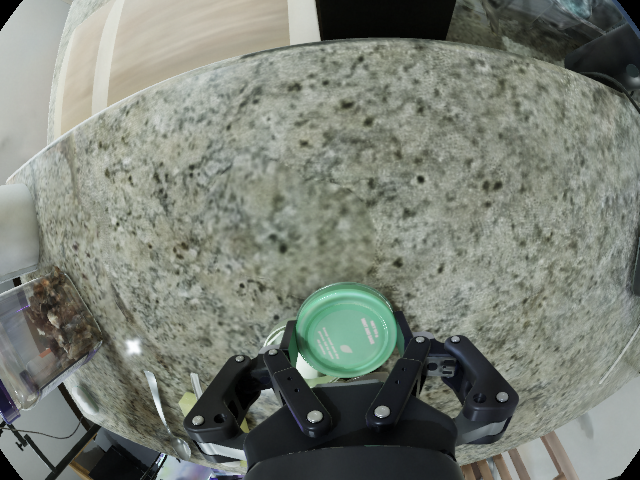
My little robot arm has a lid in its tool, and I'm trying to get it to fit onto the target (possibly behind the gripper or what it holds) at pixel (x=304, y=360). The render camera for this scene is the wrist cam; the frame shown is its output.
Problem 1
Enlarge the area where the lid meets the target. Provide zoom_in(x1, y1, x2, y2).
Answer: zoom_in(200, 120, 520, 440)
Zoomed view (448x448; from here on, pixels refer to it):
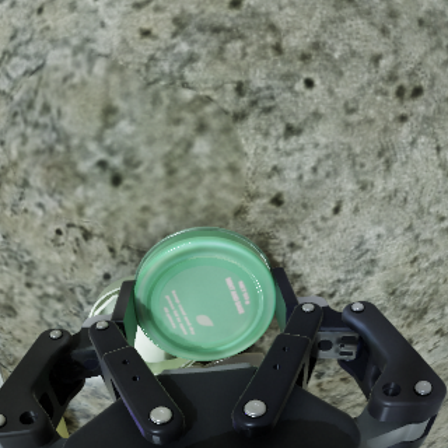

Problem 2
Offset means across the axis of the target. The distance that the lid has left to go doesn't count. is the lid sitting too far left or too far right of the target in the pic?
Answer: too far right

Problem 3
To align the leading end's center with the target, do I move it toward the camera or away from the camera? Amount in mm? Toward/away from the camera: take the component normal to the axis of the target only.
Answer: Away, 35 mm

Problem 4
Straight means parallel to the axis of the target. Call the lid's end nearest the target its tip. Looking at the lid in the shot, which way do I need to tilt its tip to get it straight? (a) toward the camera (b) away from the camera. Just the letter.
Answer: a

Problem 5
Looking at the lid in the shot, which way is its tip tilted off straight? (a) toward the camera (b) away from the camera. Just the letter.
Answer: b

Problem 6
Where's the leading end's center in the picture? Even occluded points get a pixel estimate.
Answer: (204, 292)

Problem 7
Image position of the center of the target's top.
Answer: (145, 336)

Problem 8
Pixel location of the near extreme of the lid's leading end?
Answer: (213, 226)

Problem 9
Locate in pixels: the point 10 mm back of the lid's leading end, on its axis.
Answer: (205, 302)

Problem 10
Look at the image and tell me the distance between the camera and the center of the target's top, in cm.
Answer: 21.4 cm

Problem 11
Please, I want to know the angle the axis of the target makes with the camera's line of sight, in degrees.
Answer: 39°

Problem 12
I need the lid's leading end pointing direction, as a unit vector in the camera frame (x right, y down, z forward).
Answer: [0.07, -0.18, 0.98]

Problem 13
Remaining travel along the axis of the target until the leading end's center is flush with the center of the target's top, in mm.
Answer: 3 mm

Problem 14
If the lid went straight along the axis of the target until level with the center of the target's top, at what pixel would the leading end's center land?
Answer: (204, 289)

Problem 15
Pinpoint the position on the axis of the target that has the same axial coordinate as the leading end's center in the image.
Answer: (145, 339)

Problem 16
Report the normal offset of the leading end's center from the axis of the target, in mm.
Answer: 45 mm

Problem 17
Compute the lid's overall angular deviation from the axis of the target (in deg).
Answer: 2°
